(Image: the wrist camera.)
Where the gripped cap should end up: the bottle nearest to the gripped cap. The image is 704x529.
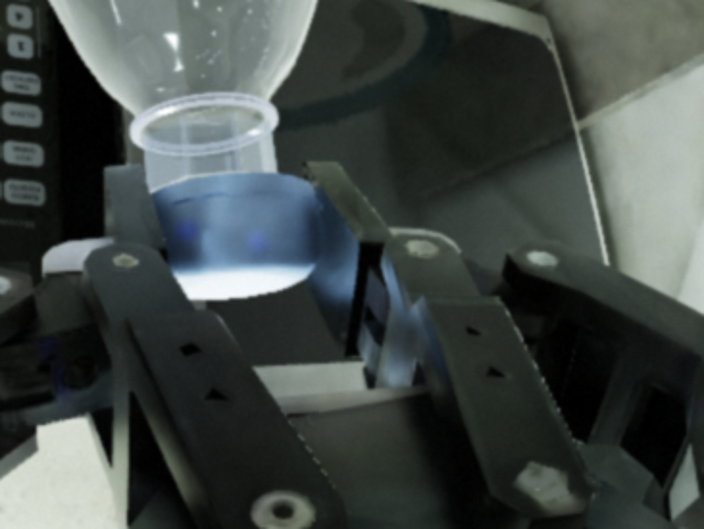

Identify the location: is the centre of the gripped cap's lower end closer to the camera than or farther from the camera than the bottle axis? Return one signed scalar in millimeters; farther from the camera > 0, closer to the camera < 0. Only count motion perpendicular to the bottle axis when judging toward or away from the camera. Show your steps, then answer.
Leading end at (226, 199), bottle at (212, 194)
Gap along the axis ≈ 4.4 mm
Pushed straight on, it lands at (224, 177)
Its miss has a component of 15.9 px closer to the camera
Scale that way ≈ 1.61 px/mm
Offset = 15.9 / 1.61 = 9.9 mm
Final answer: -9.9
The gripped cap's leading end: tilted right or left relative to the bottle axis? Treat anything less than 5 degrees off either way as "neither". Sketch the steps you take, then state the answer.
Leading end at (226, 199)
10 mm back along its center line: (231, 252)
If it were straight, that would be at (231, 252)
The difference has a component of 0.9 px left
At about 5.5 px/mm, that's 0.9 / 5.5 = 0.2 mm
Its tail end leans asin(0.2 / 10) = 1° that way, so its leading end points right
Final answer: neither
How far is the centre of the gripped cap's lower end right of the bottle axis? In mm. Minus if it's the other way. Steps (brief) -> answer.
Leading end at (226, 199), bottle at (212, 194)
Gap along the axis ≈ 4.4 mm
Pushed straight on, it lands at (224, 177)
Its miss has a component of 13.2 px right
Scale that way ≈ 5.21 px/mm
Offset = 13.2 / 5.21 = 2.5 mm
Final answer: 2.5
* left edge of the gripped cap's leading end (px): (139, 207)
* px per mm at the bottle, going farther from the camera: 1.5
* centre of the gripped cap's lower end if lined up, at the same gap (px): (214, 215)
